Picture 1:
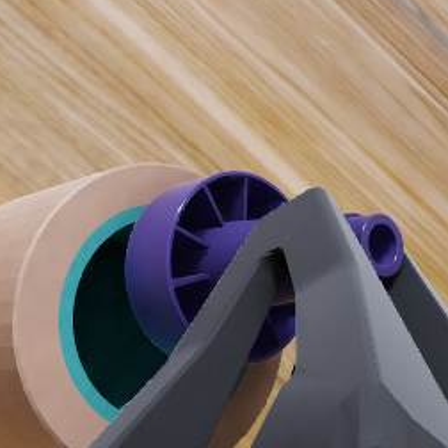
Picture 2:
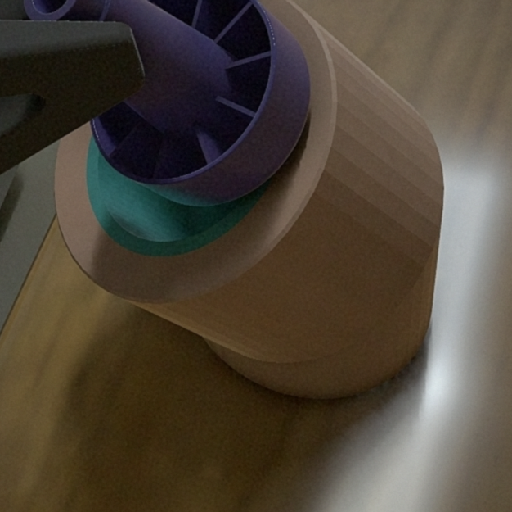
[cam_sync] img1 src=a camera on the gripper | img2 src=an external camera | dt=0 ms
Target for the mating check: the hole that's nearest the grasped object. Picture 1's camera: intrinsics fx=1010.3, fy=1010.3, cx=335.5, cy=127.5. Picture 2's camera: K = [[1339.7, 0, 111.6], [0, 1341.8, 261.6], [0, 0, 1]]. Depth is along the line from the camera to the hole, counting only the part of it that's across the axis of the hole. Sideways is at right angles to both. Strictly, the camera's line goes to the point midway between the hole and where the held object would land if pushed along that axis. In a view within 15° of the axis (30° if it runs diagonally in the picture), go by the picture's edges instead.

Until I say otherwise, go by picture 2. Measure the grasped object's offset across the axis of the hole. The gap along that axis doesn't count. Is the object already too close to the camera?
Yes
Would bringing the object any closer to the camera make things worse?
Yes
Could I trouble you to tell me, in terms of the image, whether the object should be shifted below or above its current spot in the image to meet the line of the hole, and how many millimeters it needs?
Below, 7.7 mm
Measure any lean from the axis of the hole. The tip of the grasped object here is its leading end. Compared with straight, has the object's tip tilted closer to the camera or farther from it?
Farther from the camera.
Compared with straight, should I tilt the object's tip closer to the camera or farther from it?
Closer to the camera.
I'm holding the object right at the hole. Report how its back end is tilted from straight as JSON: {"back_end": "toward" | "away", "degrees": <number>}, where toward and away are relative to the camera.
{"back_end": "toward", "degrees": 4}
